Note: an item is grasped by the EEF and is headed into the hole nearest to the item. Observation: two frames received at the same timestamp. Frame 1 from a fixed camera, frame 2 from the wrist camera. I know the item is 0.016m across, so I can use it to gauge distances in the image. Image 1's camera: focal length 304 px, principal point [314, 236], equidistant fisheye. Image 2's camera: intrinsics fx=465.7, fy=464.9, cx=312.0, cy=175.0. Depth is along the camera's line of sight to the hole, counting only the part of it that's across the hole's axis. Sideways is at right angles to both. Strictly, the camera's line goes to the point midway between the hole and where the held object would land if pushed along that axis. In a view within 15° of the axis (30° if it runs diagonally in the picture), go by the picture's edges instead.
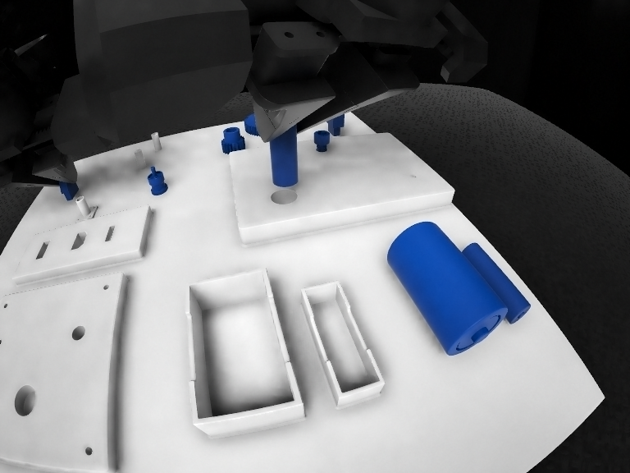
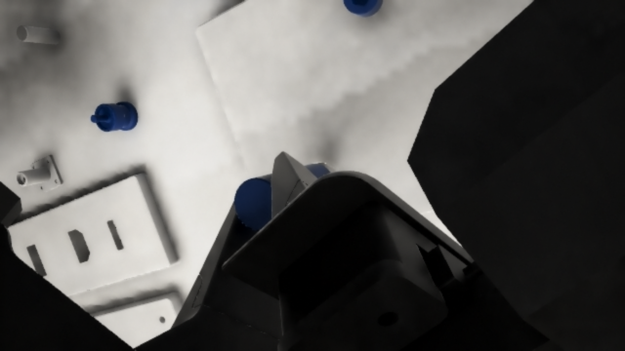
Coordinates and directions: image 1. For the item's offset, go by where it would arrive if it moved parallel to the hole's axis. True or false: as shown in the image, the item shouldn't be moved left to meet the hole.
False

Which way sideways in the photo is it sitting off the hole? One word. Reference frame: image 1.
right

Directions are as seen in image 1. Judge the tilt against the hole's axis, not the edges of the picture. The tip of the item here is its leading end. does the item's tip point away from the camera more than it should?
no

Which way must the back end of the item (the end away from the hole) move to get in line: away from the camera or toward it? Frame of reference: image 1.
Toward it

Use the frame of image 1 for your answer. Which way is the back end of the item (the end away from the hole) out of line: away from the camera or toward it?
Away from the camera

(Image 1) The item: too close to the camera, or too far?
Too far

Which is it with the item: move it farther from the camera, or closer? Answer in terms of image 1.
Move it closer to the camera, 1.4 mm.
